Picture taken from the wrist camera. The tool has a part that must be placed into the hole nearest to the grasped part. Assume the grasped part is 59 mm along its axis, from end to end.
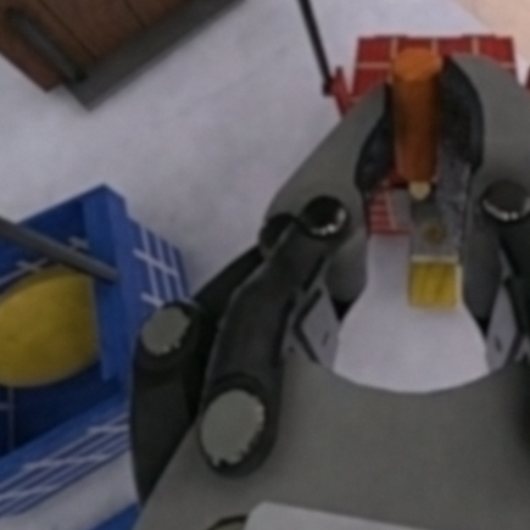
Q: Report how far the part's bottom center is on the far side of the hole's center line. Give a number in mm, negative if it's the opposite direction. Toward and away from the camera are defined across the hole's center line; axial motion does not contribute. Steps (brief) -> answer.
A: Bottom at (419, 194), hole at (433, 231)
Gap along the axis ≈ 19.6 mm
Pushed straight in, it lands at (420, 215)
Its miss has a component of 16.6 px farther from the camera
Scale that way ≈ 2.65 px/mm
Offset = 16.6 / 2.65 = 6.3 mm
=> 6.3
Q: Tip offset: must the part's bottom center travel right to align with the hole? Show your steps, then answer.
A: Bottom at (419, 194), hole at (433, 231)
Gap along the axis ≈ 19.6 mm
Pushed straight in, it lands at (420, 215)
Its miss has a component of 12.5 px left
Scale that way ≈ 2.69 px/mm
Offset = 12.5 / 2.69 = 4.6 mm
=> yes
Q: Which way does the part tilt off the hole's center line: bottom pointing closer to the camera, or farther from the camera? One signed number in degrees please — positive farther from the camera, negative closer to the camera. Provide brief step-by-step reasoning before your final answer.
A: If it were straight, the part would be seen about 23° from end-on
It's seen about 34° from end-on
Its tail end leans 34 - 23 = 11° farther from the camera, so its bottom points closer to the camera
=> -11
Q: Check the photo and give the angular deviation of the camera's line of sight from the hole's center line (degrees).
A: 18°
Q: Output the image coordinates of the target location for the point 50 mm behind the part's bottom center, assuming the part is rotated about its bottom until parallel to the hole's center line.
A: (415, 117)
